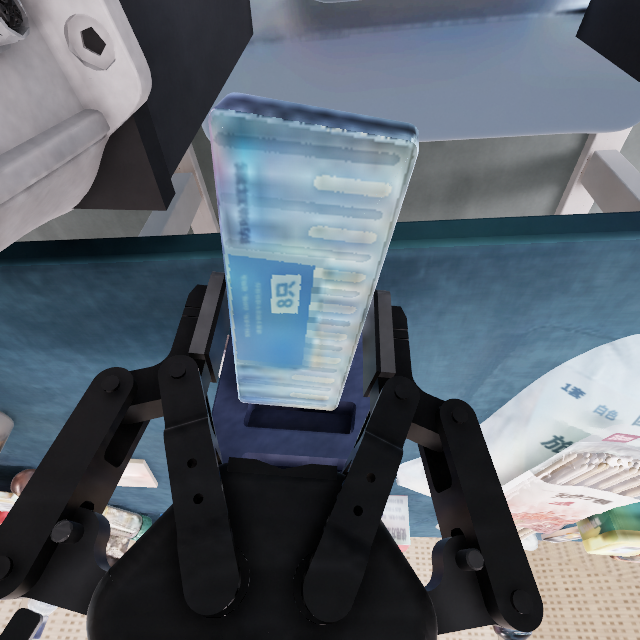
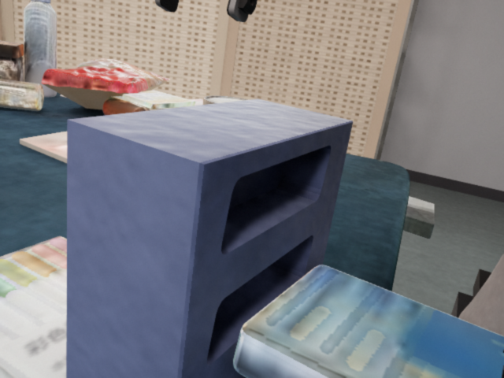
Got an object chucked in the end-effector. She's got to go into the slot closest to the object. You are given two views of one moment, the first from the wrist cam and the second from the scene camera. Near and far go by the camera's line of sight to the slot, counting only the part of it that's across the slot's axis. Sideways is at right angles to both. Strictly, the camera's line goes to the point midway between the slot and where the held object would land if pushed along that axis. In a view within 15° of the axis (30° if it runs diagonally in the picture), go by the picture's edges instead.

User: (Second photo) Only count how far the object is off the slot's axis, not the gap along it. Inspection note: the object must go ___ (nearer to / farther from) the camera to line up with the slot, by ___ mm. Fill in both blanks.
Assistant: Nearer to, 10.3 mm

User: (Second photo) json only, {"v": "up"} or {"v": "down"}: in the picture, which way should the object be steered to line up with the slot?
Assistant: {"v": "up"}
